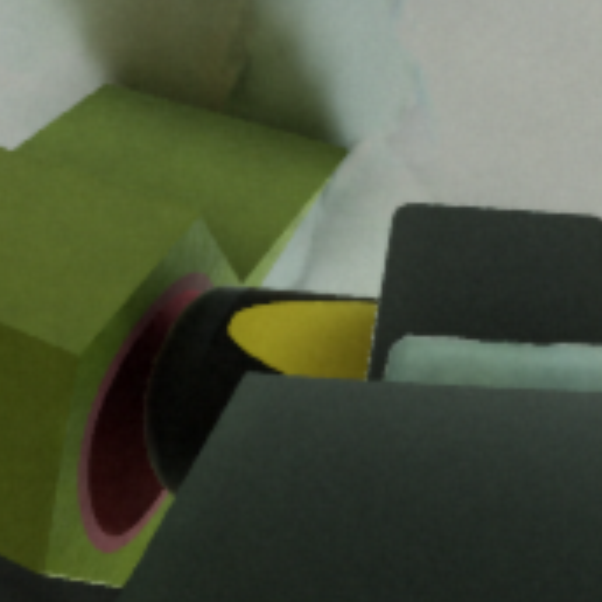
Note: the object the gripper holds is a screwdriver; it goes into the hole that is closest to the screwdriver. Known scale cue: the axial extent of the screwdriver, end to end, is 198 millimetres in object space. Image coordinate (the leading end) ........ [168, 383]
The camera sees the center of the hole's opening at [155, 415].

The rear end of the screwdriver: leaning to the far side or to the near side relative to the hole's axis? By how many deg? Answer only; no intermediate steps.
0 deg
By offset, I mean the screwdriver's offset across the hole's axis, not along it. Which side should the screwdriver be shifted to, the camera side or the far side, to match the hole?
The far side, 4 mm.
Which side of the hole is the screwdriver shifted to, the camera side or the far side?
The camera side, 4 mm.
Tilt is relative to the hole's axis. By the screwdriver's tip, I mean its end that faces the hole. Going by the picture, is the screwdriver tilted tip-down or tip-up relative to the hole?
tip-down
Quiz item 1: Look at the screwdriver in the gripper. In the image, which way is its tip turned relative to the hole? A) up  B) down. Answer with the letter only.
B
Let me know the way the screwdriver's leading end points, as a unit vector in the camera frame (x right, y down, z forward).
[-0.97, -0.19, 0.15]
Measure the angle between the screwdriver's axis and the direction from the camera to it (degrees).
69 deg
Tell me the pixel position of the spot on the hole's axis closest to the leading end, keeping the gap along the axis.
[168, 420]
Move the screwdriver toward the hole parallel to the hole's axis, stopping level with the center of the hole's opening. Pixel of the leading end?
[155, 378]
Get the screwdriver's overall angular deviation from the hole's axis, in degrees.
6 deg
